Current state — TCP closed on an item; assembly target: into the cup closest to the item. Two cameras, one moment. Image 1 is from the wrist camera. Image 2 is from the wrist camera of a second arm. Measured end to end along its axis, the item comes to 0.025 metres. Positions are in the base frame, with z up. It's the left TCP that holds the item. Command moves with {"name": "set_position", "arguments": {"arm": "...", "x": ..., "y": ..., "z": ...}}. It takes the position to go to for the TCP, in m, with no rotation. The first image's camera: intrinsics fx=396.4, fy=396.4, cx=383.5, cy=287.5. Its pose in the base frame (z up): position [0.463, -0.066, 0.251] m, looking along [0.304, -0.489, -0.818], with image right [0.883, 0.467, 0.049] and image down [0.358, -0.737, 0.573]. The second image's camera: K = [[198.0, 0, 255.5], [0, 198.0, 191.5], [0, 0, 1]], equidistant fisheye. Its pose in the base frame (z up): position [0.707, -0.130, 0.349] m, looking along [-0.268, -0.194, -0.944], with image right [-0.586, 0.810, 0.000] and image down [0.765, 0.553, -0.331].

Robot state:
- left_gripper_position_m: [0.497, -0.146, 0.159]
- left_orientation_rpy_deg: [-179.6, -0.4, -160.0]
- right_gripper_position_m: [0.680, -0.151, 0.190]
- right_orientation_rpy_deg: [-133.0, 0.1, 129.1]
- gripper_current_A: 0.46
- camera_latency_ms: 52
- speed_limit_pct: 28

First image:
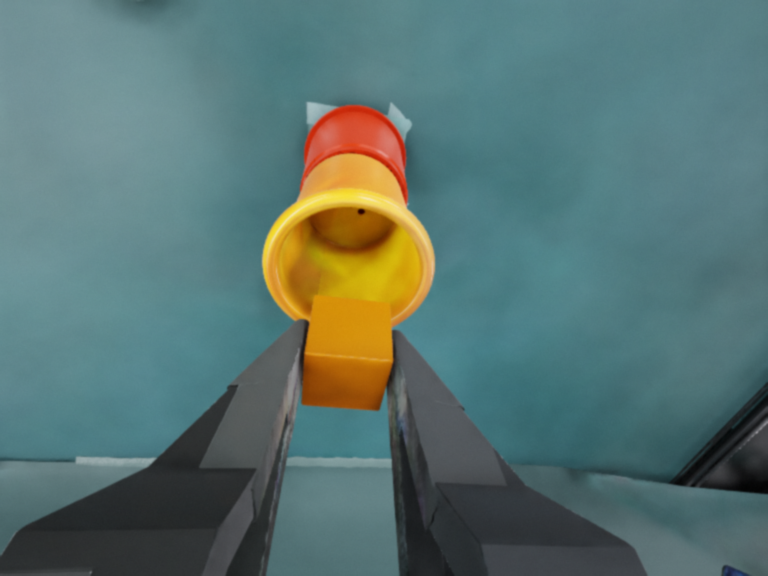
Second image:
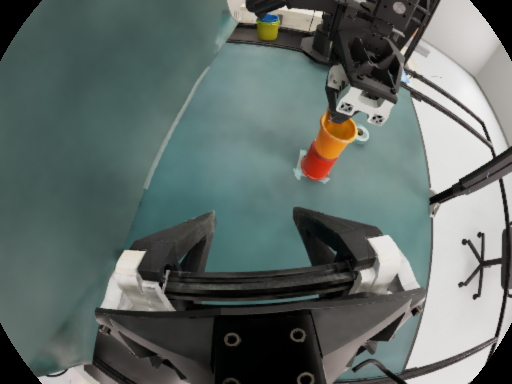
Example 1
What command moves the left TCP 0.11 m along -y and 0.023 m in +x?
{"name": "set_position", "arguments": {"arm": "left", "x": 0.520, "y": -0.256, "z": 0.159}}
